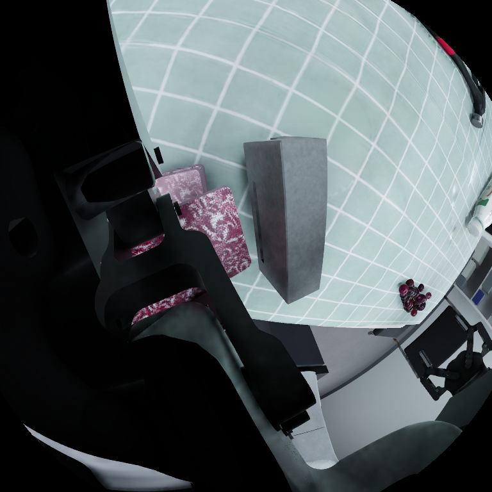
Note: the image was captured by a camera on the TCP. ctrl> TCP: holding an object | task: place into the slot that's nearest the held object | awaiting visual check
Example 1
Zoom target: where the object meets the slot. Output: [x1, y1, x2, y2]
[150, 130, 320, 300]
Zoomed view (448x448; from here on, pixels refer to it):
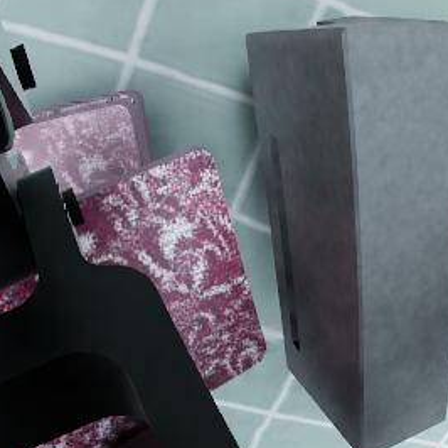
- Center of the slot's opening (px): (286, 251)
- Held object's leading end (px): (240, 256)
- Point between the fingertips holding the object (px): (66, 337)
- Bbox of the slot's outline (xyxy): [269, 133, 299, 351]
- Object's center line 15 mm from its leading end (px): (188, 284)
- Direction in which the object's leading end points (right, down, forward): [0.78, -0.46, 0.42]
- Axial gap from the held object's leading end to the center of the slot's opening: 12.2 mm
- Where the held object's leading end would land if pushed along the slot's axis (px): (285, 243)
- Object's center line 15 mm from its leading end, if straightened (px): (181, 274)
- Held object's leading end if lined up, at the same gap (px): (241, 264)

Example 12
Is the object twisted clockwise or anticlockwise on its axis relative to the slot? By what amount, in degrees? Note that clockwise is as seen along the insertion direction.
4° anticlockwise

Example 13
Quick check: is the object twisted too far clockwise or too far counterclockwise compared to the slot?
counterclockwise

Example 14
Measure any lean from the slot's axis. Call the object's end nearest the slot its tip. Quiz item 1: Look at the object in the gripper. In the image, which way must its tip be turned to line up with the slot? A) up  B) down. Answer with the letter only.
B

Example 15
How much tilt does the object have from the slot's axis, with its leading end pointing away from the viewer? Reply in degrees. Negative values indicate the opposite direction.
12

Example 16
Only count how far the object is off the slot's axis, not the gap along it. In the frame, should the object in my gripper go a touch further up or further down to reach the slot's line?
down

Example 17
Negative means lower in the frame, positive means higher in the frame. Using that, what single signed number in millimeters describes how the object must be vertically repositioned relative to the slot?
-1.9 mm
